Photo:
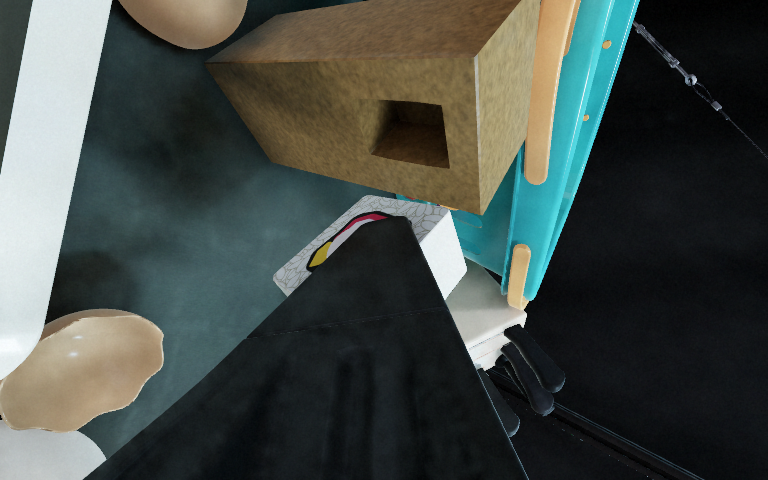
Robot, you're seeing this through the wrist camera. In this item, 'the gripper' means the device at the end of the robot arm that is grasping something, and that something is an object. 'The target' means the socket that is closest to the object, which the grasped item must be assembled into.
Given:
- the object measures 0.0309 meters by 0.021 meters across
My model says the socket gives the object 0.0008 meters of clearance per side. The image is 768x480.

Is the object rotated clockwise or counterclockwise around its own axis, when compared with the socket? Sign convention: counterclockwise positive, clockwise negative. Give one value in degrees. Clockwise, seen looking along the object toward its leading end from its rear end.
+12.6
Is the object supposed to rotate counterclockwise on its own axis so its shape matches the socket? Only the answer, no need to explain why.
no
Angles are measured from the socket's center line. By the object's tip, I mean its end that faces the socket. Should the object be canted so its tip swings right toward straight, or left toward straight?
Left
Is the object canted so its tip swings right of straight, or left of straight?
Right
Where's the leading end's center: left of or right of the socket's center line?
right
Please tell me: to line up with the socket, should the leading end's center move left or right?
left
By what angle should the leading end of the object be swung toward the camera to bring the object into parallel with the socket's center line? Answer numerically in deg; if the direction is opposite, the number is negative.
+1.0
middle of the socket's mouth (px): (399, 133)
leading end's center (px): (415, 228)
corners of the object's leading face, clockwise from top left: (366, 194), (452, 207), (469, 268), (389, 243)
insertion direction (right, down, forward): [0.53, -0.74, 0.41]
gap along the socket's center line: 25.1 mm
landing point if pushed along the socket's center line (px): (453, 171)
